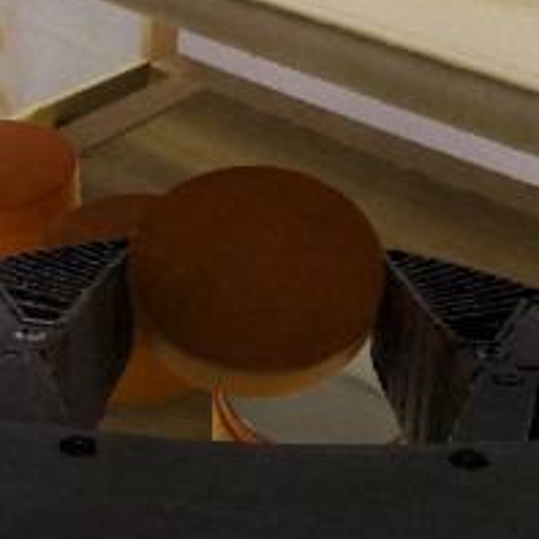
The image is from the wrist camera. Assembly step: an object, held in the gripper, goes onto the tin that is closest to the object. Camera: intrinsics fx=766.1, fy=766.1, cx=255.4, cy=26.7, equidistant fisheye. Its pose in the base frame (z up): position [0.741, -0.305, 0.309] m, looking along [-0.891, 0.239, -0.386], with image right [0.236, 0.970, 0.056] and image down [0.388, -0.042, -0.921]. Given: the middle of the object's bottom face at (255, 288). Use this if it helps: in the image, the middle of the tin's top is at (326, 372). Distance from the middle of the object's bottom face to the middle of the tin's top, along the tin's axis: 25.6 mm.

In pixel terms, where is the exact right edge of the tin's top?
(433, 380)

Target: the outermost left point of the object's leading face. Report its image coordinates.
(134, 271)

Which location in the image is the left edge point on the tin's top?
(218, 359)

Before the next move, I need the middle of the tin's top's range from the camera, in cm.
18.3 cm

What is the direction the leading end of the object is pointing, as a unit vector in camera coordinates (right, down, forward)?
[-0.03, 0.79, 0.61]

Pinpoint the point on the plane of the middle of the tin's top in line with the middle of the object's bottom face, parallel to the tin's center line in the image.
(249, 368)

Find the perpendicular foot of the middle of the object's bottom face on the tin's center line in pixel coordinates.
(340, 292)

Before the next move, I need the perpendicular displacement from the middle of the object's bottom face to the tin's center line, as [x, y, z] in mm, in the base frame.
[4.8, 17.2, 0.0]

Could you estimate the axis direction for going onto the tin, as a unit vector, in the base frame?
[0.00, 0.00, -1.00]

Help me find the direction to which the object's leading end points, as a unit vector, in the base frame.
[-0.24, 0.08, -0.97]

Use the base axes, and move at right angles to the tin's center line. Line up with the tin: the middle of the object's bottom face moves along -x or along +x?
+x

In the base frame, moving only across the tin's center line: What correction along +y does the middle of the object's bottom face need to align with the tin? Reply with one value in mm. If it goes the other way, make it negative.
+17.2

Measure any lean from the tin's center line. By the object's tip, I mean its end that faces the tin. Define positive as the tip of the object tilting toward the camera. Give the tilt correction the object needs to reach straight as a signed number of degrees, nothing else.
15

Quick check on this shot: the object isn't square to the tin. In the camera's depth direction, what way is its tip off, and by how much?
Away from the camera, 15°
